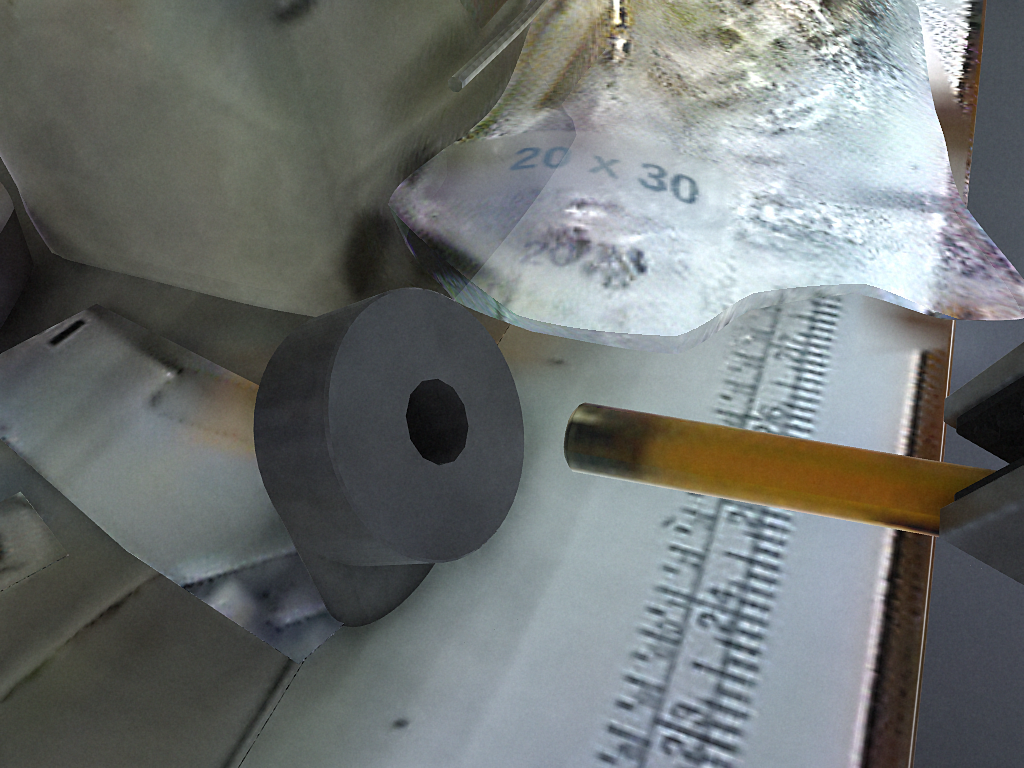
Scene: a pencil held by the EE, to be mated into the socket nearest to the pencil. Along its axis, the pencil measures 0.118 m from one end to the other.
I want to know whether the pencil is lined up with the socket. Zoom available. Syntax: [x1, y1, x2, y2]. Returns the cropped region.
[300, 190, 820, 710]
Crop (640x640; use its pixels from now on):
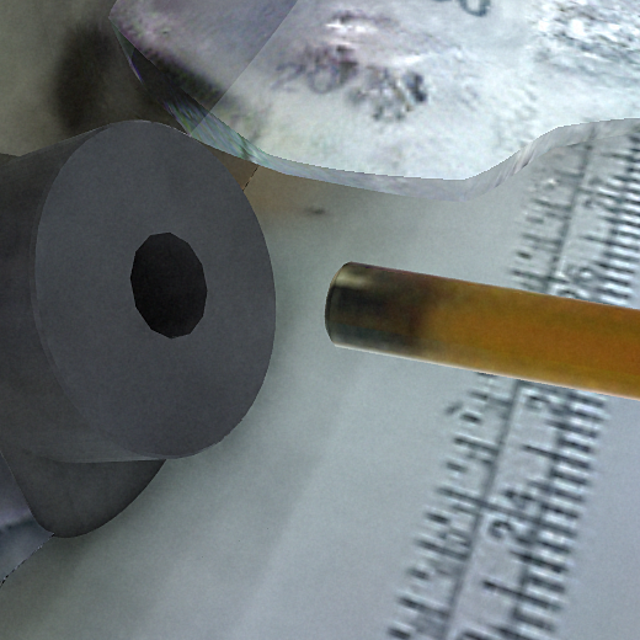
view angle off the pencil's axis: 73.5°

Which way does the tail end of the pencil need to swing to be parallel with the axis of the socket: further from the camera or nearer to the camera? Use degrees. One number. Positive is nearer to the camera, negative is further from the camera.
17.1

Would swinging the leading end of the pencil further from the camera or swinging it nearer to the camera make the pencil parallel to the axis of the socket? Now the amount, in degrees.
further, 17.1°

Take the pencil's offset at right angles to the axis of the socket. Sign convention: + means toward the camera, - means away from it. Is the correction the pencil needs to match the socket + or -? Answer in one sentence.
The correction is +.

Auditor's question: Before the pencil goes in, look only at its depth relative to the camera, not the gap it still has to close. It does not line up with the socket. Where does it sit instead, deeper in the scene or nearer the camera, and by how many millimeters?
Deeper in the scene, 6.4 mm

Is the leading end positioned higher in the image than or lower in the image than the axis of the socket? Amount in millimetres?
lower, 6.5 mm

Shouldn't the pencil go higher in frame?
Yes

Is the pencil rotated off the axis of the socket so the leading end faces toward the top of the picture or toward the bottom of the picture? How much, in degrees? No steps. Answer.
up, 18.6°

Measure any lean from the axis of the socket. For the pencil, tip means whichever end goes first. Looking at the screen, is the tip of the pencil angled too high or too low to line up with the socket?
Too high
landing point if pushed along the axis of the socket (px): (206,322)
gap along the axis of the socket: 23.8 mm
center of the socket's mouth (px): (170,284)
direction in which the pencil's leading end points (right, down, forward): [-0.92, -0.14, 0.36]
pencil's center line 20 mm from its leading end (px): (482,327)
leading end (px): (335,302)
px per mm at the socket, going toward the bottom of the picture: 6.9
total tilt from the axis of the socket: 25.0°
